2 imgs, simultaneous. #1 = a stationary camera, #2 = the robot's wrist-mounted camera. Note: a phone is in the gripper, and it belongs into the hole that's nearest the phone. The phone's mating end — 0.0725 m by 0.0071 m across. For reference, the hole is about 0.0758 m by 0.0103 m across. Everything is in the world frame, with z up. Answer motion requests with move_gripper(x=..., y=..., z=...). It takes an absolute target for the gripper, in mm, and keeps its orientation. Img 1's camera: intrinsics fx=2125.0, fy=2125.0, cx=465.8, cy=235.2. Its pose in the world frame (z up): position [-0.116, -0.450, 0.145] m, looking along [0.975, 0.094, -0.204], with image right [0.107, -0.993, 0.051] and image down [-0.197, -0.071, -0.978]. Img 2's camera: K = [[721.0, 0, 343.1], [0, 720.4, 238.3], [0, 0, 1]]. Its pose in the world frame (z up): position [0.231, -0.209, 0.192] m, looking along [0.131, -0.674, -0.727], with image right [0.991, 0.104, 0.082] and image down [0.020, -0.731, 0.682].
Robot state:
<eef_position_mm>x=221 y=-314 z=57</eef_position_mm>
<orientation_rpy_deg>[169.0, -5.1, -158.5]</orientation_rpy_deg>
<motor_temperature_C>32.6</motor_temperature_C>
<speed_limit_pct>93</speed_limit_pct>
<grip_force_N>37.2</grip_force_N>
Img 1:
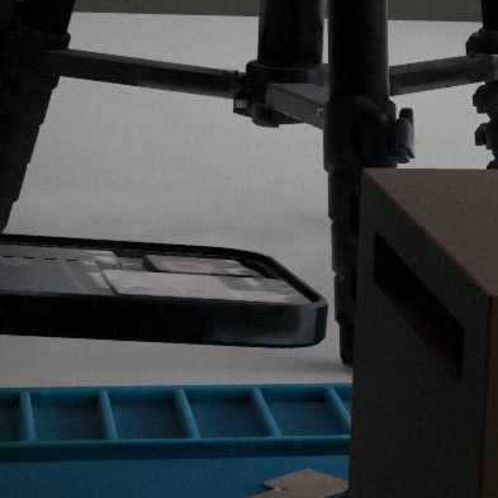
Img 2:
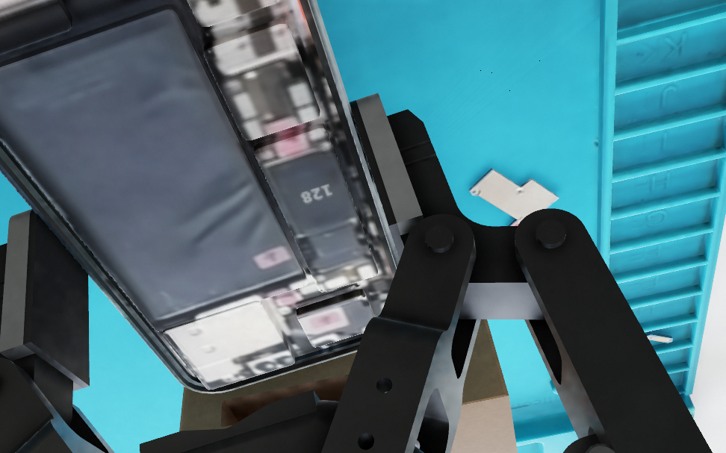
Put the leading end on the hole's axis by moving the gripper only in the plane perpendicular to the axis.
move_gripper(x=223, y=-313, z=55)
